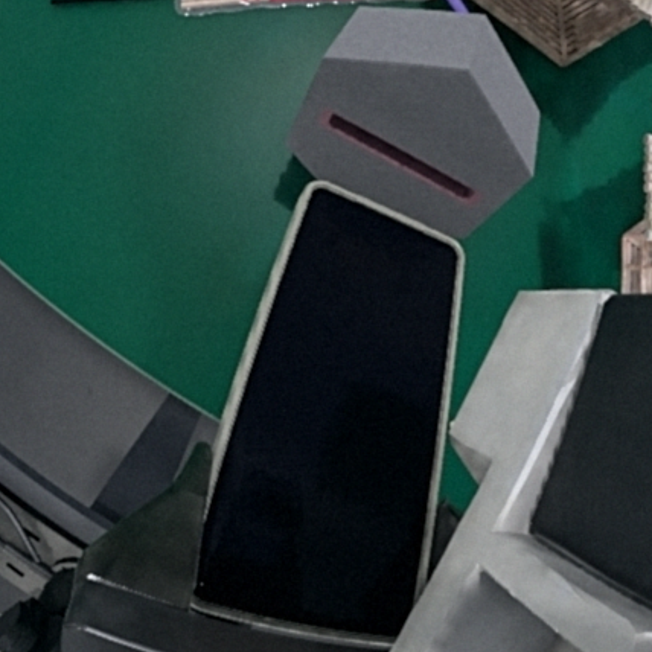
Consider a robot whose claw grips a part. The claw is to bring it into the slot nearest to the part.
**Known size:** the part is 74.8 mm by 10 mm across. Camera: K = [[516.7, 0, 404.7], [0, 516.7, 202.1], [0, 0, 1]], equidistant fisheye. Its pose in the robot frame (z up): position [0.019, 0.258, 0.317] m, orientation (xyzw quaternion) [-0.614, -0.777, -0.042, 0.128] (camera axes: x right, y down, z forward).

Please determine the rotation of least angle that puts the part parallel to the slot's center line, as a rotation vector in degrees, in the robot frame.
[3, 3, -4]
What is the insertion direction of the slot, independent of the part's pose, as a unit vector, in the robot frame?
[-0.85, 0.20, -0.48]
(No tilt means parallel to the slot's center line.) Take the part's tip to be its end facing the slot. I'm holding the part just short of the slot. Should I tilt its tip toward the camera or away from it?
Toward the camera.
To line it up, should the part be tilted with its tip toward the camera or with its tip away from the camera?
Tilt it 3° with its tip toward the camera.
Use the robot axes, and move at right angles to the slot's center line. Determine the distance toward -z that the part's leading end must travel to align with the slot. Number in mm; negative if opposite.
-3.1
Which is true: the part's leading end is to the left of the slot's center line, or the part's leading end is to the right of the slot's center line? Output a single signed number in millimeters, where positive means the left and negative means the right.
-2.9
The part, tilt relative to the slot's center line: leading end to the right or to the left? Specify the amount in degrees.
Left, 6 degrees
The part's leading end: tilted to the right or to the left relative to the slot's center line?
Left
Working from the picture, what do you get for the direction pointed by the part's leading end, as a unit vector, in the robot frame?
[-0.83, 0.11, -0.54]
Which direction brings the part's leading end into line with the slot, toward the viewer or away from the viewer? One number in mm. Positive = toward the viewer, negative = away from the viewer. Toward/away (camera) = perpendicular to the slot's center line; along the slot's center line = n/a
4.2
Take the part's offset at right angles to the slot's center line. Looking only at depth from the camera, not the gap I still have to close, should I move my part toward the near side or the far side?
Toward the near side.
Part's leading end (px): (387, 215)
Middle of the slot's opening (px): (401, 159)
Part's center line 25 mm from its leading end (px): (376, 262)
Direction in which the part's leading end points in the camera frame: [0.15, -0.73, 0.67]
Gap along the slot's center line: 30.3 mm
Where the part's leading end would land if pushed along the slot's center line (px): (405, 167)
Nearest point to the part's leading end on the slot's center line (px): (383, 207)
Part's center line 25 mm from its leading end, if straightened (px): (370, 262)
